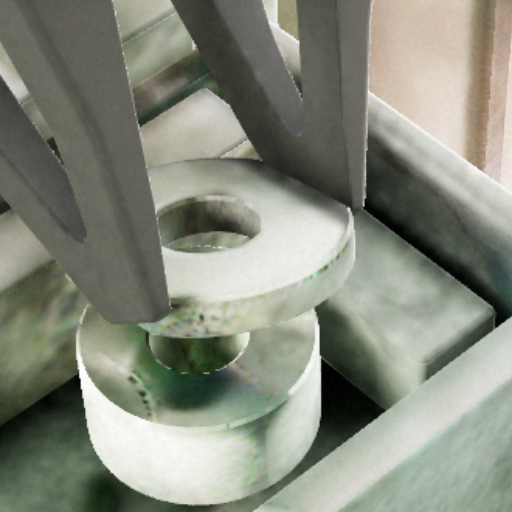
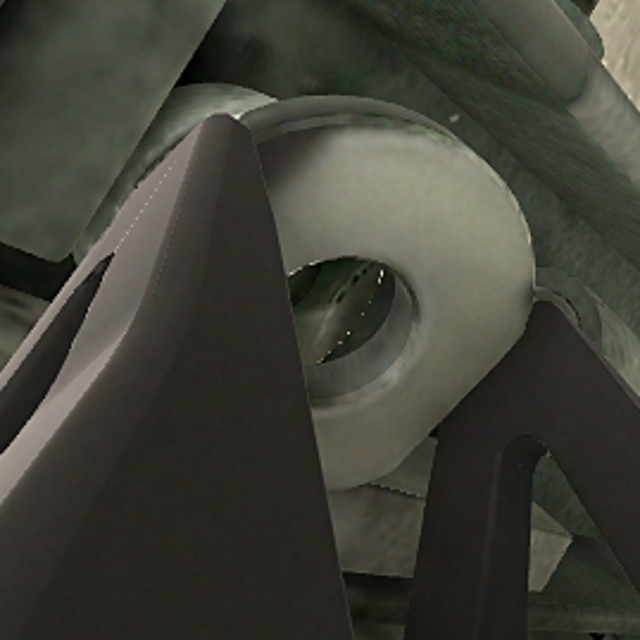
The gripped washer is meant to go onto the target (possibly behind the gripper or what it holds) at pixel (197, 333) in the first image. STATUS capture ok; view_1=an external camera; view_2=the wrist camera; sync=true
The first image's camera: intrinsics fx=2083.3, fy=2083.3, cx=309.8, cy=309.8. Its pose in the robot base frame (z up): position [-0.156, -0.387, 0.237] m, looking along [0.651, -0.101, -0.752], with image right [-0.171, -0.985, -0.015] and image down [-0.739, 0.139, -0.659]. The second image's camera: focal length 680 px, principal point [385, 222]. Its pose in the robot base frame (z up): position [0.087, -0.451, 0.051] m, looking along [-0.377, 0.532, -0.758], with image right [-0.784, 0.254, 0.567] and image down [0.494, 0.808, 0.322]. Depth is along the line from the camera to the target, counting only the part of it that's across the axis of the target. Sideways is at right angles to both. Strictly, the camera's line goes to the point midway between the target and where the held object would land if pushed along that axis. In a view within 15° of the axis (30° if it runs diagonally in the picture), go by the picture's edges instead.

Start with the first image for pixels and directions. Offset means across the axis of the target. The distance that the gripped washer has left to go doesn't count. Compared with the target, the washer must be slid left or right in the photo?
Left

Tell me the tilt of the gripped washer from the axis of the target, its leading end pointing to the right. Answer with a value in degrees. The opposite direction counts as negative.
1

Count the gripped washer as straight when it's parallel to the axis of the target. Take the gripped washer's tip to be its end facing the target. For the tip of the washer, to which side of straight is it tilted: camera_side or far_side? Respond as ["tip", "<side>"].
["tip", "camera_side"]

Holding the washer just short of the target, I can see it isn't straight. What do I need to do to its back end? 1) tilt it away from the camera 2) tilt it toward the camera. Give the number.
2
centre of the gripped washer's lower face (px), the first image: [210, 261]
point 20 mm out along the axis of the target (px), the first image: [190, 251]
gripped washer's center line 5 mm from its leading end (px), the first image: [207, 234]
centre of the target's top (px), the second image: [266, 263]
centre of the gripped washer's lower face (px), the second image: [319, 297]
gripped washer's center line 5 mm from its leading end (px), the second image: [329, 323]
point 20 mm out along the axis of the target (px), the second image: [346, 330]
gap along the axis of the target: 16.4 mm
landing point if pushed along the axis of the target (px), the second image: [256, 245]
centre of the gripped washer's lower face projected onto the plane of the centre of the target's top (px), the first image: [215, 329]
